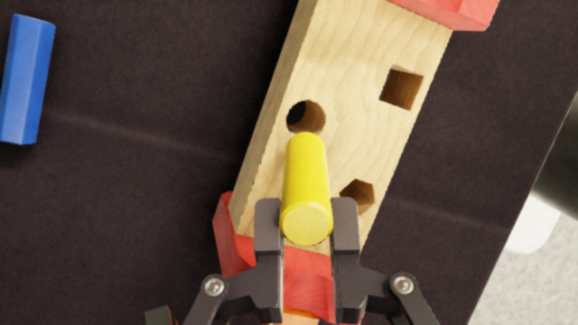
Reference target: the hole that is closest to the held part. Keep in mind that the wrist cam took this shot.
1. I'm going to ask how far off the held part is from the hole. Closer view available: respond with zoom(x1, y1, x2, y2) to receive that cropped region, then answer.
zoom(220, 20, 420, 220)
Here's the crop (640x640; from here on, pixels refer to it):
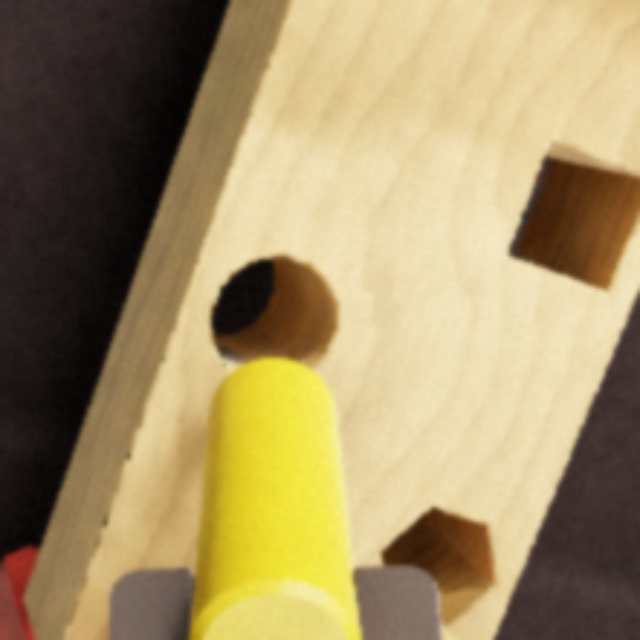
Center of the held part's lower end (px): [272, 414]
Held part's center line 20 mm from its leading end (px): [273, 488]
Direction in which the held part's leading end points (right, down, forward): [0.03, -0.43, 0.90]
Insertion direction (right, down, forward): [-0.23, -0.28, 0.93]
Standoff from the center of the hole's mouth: 6 mm
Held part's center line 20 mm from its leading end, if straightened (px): [320, 460]
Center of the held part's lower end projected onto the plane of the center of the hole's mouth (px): [259, 401]

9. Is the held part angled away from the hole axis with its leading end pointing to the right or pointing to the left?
Right

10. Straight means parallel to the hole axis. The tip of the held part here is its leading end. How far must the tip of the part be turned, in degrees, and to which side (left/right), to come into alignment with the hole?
15 degrees, left

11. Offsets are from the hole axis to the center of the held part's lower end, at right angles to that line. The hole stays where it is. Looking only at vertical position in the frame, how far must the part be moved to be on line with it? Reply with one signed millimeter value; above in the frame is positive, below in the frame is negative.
+10 mm

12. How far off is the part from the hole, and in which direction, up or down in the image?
10 mm down

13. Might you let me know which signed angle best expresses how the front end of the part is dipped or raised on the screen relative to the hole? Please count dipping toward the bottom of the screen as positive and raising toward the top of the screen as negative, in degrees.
-9°

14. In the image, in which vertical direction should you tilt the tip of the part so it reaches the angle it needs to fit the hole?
Down
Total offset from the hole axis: 10 mm
